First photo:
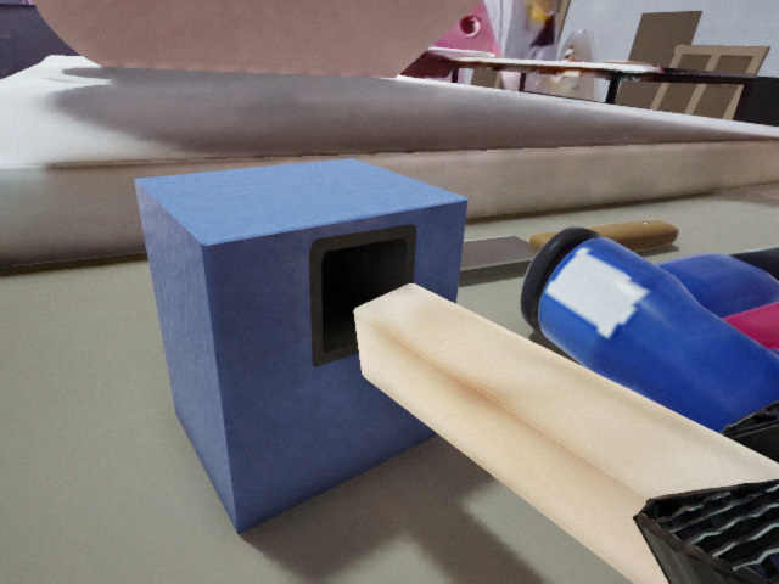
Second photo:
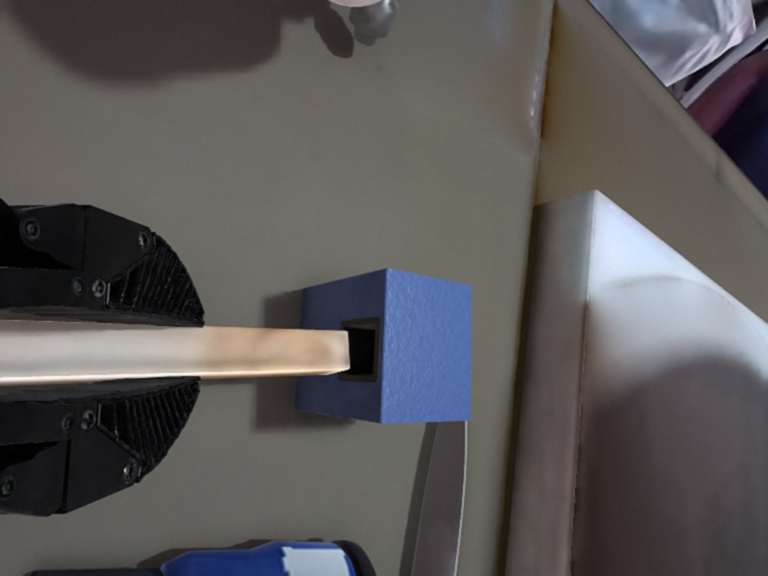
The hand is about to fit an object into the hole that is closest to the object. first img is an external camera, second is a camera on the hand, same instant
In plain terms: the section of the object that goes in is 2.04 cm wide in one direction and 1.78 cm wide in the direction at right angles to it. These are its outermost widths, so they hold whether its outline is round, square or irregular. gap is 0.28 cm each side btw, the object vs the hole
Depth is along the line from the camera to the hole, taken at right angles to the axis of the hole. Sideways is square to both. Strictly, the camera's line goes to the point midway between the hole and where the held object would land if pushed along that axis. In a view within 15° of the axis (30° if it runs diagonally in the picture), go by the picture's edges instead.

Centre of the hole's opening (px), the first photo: (365, 294)
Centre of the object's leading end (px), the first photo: (385, 327)
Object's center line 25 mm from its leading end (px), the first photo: (463, 378)
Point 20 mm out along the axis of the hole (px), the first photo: (418, 330)
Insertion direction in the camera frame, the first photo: [-0.59, -0.37, 0.72]
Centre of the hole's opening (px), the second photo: (357, 349)
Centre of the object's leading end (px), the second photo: (338, 353)
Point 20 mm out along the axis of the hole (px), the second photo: (320, 346)
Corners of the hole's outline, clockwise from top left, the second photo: (343, 326), (375, 323), (373, 375), (341, 374)
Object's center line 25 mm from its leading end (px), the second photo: (290, 352)
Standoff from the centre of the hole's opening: 6.3 mm
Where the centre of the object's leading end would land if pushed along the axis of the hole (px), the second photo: (349, 353)
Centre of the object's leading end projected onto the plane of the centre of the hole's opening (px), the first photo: (370, 316)

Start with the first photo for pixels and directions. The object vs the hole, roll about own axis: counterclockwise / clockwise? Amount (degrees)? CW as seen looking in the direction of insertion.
9° counterclockwise

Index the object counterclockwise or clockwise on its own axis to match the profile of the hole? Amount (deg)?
9° clockwise

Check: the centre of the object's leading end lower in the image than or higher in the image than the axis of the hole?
Lower

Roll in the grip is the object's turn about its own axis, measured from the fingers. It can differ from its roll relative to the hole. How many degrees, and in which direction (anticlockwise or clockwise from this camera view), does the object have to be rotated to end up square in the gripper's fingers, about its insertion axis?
10°, clockwise

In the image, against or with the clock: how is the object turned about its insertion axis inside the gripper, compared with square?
against the clock

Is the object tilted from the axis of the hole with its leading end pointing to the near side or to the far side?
Near side

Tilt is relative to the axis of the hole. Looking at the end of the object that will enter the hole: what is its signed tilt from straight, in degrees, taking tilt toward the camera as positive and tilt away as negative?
3°

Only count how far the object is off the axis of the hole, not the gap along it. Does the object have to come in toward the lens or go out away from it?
in

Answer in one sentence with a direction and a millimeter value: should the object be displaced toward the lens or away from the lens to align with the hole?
It should be displaced 5.7 mm toward the lens.

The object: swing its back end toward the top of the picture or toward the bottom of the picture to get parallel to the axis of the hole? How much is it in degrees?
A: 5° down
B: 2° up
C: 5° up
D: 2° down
D

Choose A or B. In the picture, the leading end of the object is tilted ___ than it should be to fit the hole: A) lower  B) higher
A

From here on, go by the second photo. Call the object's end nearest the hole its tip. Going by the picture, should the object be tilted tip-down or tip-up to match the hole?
tip-down

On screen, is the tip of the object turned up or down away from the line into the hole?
up
